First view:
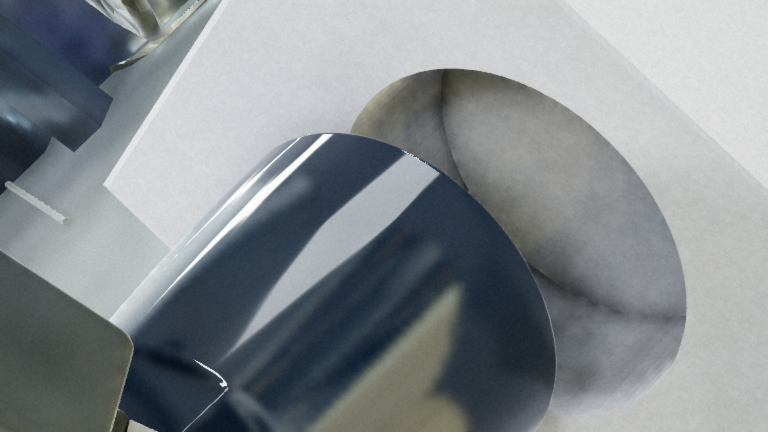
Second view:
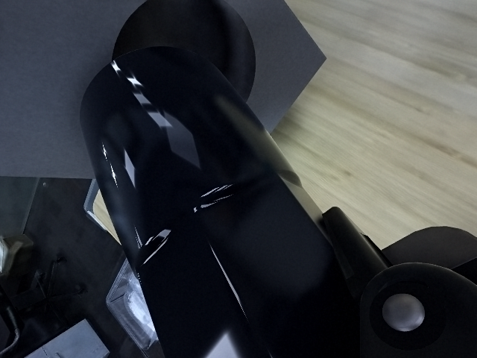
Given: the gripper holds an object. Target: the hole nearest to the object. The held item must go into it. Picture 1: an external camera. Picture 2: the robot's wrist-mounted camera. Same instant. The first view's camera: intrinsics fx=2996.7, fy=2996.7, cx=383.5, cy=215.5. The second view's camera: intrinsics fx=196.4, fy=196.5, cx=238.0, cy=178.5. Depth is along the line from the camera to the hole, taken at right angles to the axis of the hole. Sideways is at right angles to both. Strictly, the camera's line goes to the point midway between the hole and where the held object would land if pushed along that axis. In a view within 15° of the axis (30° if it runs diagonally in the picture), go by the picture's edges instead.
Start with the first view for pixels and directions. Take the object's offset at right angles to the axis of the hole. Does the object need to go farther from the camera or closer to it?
Closer to the camera, by 22.5 mm.

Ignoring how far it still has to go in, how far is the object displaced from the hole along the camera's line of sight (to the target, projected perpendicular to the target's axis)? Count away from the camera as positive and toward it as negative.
+22.5 mm

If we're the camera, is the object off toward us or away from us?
away from us
